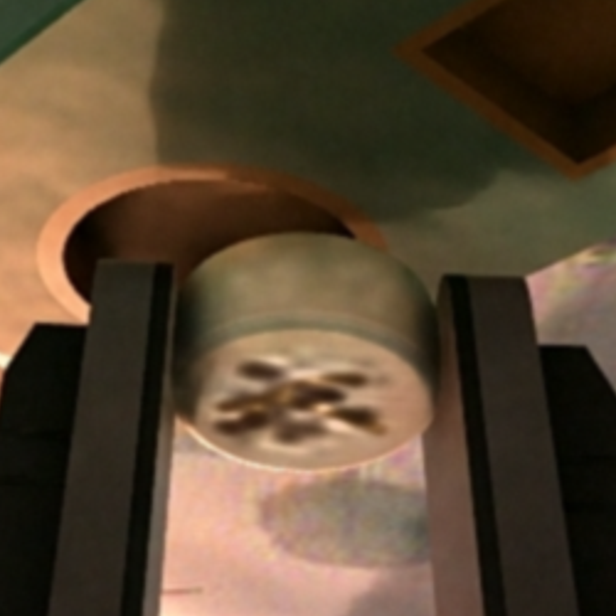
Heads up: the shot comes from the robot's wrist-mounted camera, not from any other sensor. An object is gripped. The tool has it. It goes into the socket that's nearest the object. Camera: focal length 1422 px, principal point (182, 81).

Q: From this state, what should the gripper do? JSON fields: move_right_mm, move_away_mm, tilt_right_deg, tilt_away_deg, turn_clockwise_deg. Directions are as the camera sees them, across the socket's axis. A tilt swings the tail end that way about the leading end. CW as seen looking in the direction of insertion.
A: {"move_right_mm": -8.5, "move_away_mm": 0.7, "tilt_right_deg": 0, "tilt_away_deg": 6, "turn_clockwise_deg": 0}
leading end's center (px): (303, 311)
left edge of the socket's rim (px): (62, 265)
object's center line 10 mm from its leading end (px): (303, 403)
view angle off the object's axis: 52°
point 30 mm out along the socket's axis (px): (199, 580)
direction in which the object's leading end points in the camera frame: [0.06, -0.68, 0.73]
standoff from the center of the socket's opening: 0.005 m
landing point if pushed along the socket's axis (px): (303, 267)
